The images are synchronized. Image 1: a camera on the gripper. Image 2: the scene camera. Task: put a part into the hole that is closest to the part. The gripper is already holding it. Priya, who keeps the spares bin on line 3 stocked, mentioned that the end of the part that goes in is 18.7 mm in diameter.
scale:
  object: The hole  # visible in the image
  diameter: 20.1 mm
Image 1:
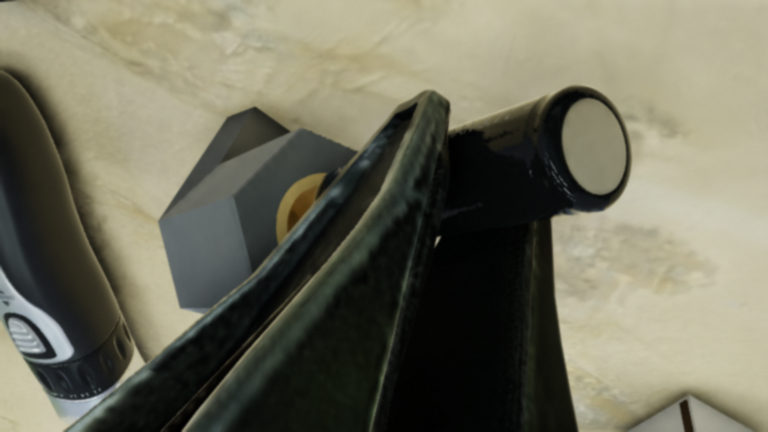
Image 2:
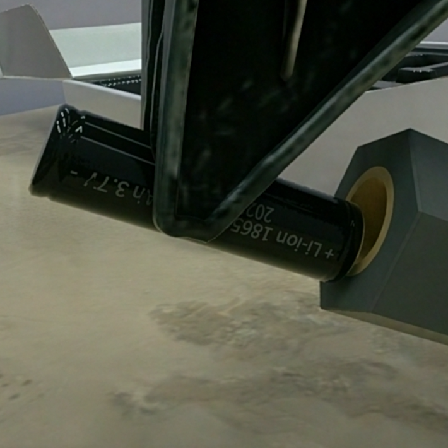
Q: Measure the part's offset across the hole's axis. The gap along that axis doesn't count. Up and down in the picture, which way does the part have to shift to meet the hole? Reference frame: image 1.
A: Down
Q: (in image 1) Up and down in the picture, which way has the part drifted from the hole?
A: Up
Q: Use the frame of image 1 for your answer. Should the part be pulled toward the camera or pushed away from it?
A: pulled
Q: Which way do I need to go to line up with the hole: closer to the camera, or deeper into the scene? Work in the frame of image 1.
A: Closer to the camera.
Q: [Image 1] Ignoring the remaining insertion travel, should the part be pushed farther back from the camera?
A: No.
